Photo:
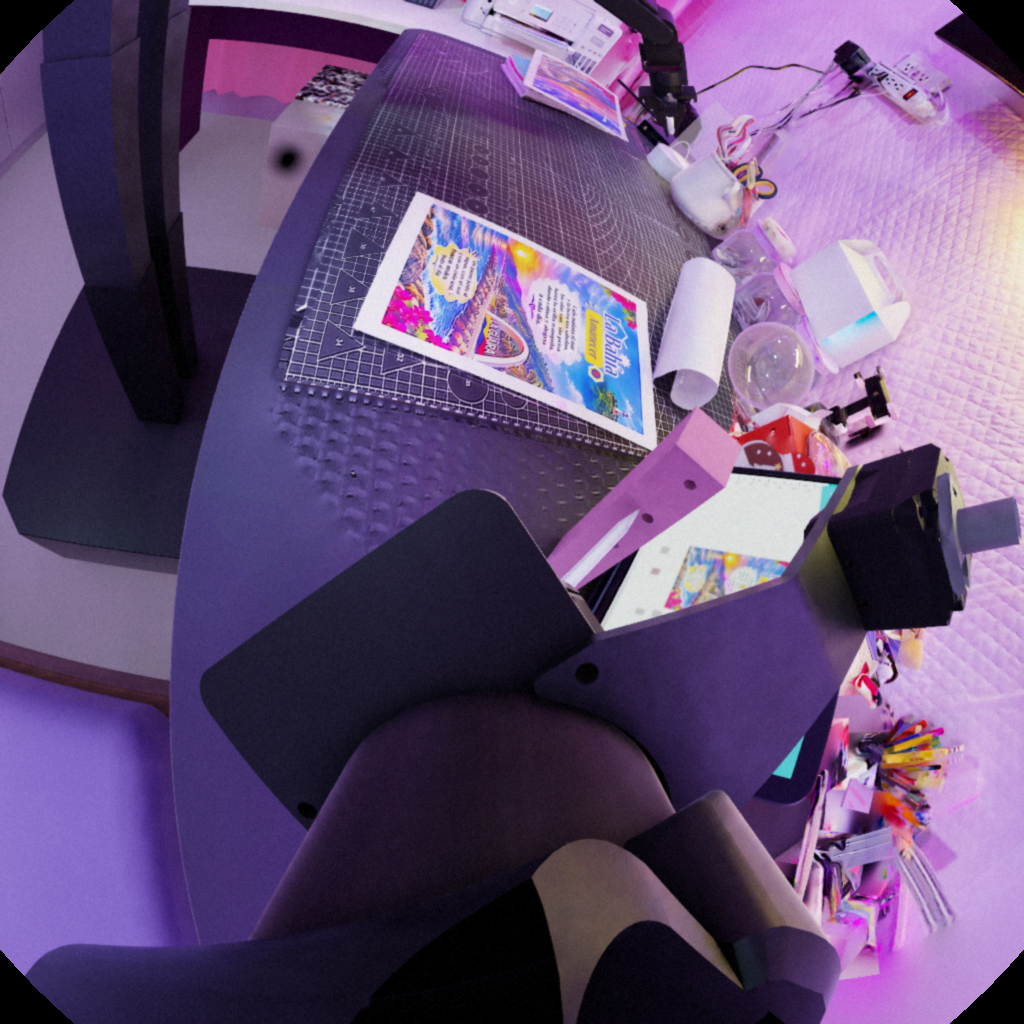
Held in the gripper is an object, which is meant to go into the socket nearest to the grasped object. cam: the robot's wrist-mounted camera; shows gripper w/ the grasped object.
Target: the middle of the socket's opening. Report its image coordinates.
(647, 518)
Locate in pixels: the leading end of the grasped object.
(638, 509)
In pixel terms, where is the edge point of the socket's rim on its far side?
(645, 521)
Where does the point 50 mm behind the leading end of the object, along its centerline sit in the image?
(590, 560)
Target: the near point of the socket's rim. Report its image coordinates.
(649, 514)
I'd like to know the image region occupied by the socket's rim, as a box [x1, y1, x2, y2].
[641, 513, 653, 523]
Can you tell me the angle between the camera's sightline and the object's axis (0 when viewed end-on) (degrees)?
39.0°
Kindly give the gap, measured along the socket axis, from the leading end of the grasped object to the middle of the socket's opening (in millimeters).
0.6 mm
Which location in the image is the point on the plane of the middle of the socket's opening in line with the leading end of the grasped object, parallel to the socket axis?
(639, 509)
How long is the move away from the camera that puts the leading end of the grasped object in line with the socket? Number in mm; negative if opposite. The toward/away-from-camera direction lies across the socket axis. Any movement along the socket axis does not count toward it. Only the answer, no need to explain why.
2.9
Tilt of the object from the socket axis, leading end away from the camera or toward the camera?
away
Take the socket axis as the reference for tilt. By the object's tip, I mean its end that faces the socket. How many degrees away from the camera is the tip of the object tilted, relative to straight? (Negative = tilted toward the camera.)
11.4°
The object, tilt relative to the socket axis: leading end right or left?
right
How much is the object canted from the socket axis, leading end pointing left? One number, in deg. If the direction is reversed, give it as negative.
-7.8
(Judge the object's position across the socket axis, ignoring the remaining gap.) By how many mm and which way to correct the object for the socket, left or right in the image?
6.2 mm right
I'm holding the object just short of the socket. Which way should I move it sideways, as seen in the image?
Right.
